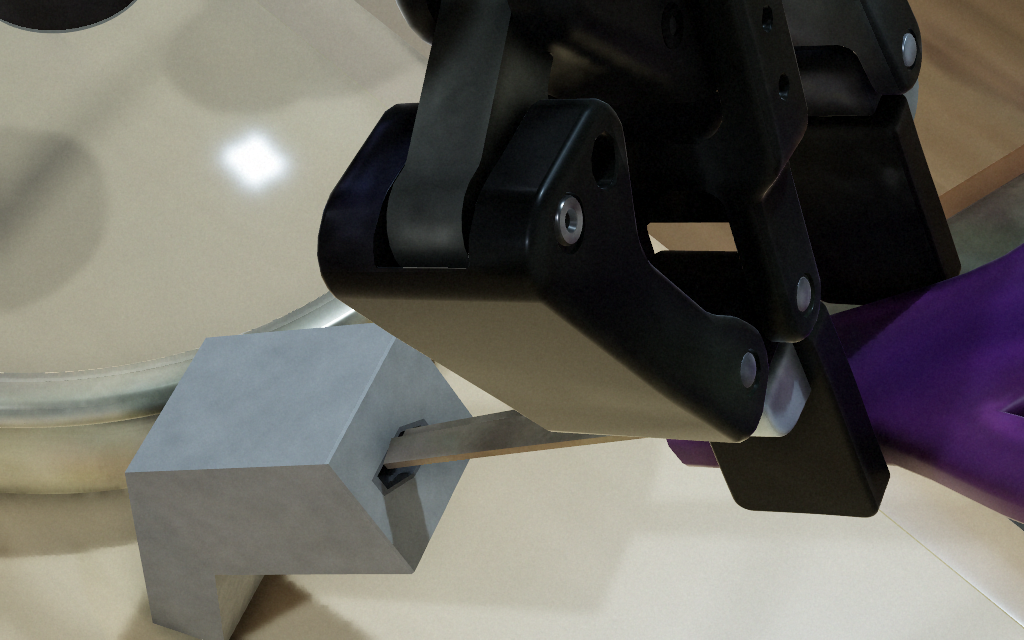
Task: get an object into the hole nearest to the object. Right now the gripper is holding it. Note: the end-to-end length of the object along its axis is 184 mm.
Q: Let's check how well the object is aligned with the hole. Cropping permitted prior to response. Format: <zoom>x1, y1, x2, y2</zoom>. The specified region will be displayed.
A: <zoom>310, 300, 640, 630</zoom>
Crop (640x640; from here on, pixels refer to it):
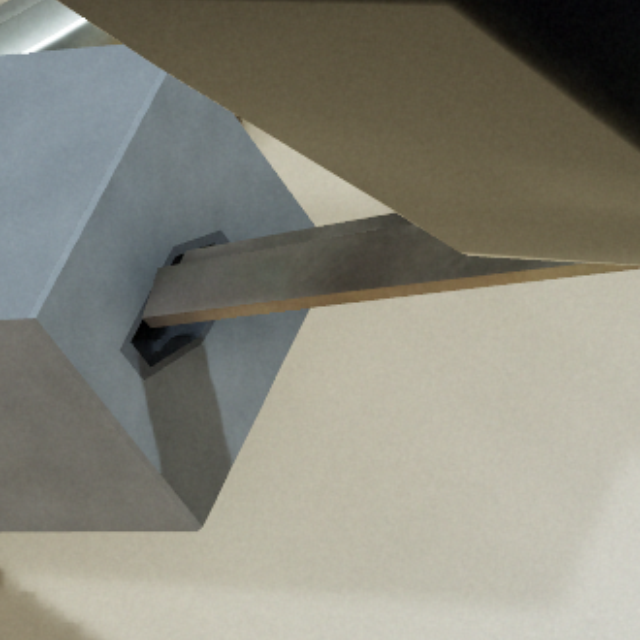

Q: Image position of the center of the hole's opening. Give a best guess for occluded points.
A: [183, 304]

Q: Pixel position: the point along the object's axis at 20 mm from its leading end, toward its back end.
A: [330, 263]

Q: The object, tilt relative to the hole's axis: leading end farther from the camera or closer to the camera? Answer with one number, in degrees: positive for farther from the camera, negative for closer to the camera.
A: 3

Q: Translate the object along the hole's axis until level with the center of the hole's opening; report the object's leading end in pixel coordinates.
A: [156, 290]

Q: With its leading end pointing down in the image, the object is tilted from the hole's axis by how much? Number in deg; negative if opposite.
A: 5

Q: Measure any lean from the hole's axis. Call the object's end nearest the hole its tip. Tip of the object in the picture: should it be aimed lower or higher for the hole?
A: higher

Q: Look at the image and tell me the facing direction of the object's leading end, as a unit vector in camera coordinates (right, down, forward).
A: [-0.76, 0.15, 0.63]

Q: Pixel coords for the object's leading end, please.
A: [161, 290]

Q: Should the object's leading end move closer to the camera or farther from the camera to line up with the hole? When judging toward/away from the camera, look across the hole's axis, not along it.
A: Farther

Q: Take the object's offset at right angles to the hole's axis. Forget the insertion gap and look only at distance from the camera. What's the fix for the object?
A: Move it away from the camera.
